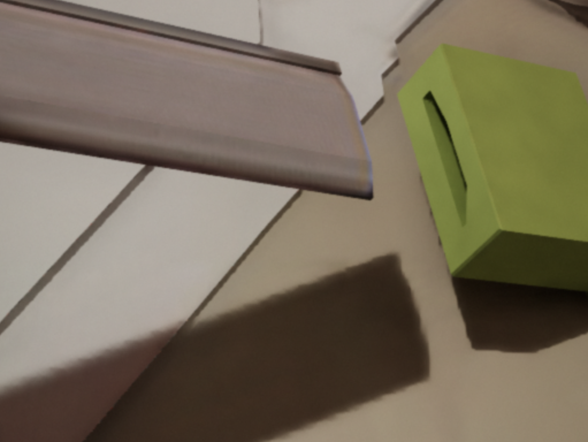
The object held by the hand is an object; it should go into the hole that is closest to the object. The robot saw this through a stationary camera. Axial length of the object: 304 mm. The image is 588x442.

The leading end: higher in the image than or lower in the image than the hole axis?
higher
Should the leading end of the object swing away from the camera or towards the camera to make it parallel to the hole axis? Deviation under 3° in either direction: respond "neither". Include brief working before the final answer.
If it were straight, the object would be seen about 58° from end-on
It's seen about 56° from end-on
Its rear end leans 58 - 56 = 2° towards the camera, so its leading end points away from the camera
Answer: neither
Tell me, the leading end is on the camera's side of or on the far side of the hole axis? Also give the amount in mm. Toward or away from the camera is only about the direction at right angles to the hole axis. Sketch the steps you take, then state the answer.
Leading end at (356, 127), hole at (448, 154)
Gap along the axis ≈ 29.1 mm
Pushed straight in, it lands at (478, 148)
Its miss has a component of 29.1 px towards the camera
Scale that way ≈ 2.97 px/mm
Offset = 29.1 / 2.97 = 9.8 mm
Answer: 9.8 mm to the camera's side
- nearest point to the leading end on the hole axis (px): (328, 134)
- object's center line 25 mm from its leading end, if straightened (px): (239, 107)
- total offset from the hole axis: 10.0 mm
